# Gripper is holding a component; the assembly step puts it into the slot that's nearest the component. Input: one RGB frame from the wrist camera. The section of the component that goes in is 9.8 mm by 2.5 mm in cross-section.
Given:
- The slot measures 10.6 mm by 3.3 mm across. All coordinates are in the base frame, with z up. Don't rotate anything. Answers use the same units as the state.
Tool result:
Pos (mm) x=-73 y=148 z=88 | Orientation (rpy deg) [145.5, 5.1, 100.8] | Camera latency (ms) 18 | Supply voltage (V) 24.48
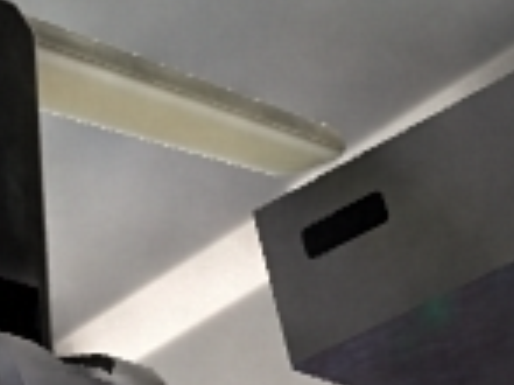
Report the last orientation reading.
[145.5, 5.1, 100.8]

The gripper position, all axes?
x=-73 y=148 z=88
